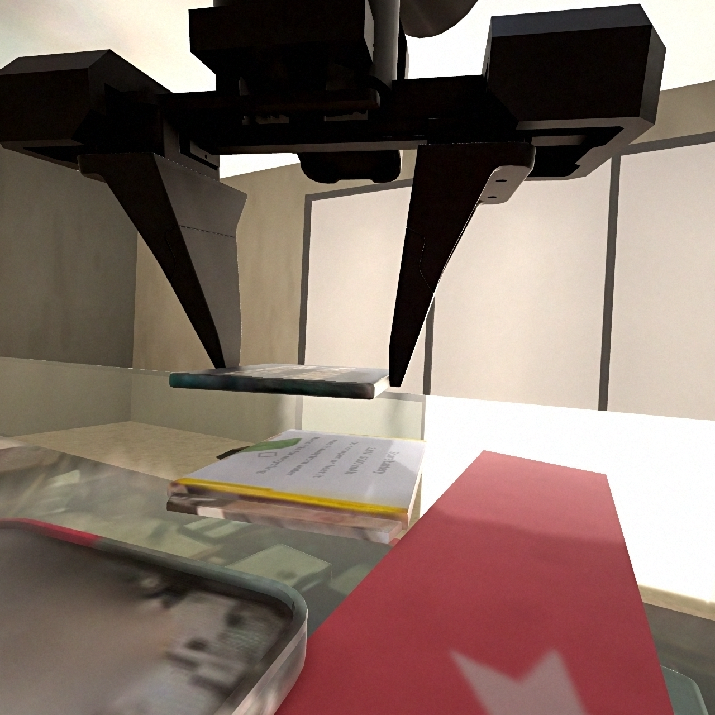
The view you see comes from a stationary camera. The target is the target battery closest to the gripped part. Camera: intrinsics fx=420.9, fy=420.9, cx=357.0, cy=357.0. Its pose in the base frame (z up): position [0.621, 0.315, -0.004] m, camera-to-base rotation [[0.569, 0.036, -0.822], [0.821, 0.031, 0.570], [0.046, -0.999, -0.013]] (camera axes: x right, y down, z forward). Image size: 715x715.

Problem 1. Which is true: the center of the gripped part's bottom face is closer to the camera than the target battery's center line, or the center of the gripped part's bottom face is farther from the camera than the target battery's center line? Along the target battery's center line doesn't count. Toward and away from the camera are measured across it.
Farther
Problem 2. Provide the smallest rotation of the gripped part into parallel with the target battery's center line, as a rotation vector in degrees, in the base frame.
[-1, 0, 0]
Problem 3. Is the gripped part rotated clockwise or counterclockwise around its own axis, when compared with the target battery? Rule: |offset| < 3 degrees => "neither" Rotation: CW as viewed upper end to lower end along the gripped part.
neither
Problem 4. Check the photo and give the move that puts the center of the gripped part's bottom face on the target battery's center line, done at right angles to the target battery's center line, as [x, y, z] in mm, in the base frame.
[16.8, 0.5, 0.0]
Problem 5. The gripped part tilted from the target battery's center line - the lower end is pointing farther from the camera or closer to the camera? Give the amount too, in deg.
1.0 degrees farther
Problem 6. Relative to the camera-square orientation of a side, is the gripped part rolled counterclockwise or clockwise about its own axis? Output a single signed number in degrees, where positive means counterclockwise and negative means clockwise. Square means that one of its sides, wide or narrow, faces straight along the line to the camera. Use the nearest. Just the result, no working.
-17.8
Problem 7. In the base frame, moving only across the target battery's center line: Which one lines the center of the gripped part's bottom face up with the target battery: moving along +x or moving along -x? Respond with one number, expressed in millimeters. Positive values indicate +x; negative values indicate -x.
16.8
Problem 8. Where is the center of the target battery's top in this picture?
(329, 456)
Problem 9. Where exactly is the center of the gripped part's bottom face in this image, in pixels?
(307, 382)
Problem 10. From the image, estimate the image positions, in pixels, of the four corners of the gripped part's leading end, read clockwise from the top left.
(166, 387), (270, 372), (400, 379), (373, 400)
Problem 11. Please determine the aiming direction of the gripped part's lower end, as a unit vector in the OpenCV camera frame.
[-0.04, 1.00, 0.03]
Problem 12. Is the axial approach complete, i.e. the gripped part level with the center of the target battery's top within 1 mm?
No
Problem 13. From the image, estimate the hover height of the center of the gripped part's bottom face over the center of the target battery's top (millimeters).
22.8
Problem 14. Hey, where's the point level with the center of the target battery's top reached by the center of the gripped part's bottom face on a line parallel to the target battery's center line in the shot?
(304, 445)
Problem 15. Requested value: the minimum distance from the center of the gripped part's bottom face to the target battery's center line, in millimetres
16.8
